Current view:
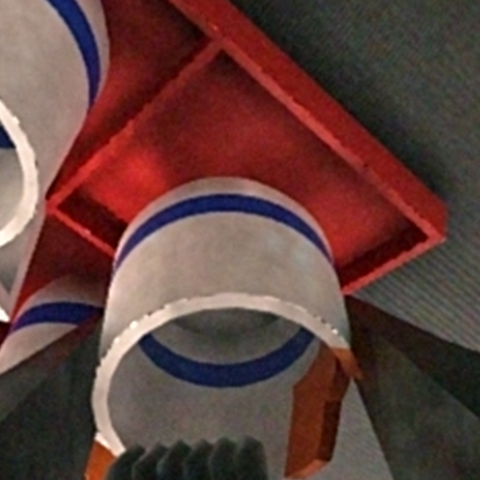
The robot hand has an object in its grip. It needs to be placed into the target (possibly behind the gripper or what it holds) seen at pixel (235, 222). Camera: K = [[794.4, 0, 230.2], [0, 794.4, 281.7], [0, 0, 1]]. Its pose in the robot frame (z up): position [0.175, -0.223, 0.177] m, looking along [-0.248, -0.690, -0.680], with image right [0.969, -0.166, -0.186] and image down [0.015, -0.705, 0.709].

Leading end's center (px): [222, 258]
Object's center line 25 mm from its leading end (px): [225, 313]
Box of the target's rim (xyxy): [54, 47, 431, 345]
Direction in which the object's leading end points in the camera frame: [-0.03, -0.55, 0.84]
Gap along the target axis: 14.4 mm
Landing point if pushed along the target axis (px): [232, 223]
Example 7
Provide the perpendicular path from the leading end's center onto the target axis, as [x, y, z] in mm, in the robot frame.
[0.7, 0.3, 0.0]
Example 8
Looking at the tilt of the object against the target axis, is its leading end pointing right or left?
Left
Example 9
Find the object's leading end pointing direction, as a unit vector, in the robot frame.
[-0.24, -0.18, -0.95]
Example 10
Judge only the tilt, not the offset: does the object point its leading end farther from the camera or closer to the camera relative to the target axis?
Farther
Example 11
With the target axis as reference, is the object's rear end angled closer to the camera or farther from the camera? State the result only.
Closer
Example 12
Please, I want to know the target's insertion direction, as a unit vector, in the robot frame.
[0.00, 0.00, -1.00]
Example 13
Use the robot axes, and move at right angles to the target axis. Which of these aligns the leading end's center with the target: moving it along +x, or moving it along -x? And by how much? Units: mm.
0.7 mm +x
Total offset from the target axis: 0.8 mm
